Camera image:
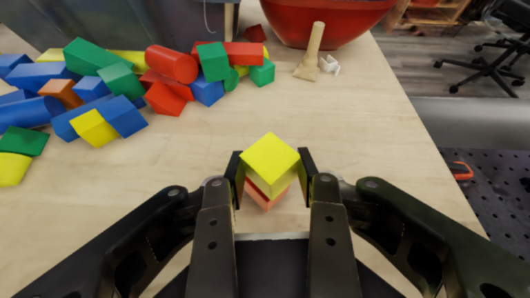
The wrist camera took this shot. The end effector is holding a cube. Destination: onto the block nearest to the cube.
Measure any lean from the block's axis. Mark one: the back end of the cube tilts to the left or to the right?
left

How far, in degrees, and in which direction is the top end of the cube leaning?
5° to the left

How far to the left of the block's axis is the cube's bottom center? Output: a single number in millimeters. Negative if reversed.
-3.2

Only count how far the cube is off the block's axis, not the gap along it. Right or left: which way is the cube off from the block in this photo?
It's off to the right.

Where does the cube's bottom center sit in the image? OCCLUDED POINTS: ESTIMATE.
(271, 175)

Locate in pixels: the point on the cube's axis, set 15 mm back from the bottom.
(270, 166)

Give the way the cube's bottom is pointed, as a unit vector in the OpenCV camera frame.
[0.07, 0.56, 0.83]

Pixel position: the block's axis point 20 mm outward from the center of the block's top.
(268, 165)

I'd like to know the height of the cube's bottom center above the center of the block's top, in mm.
8.1

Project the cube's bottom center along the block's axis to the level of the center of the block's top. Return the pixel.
(271, 179)

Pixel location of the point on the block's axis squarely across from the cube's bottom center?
(267, 172)
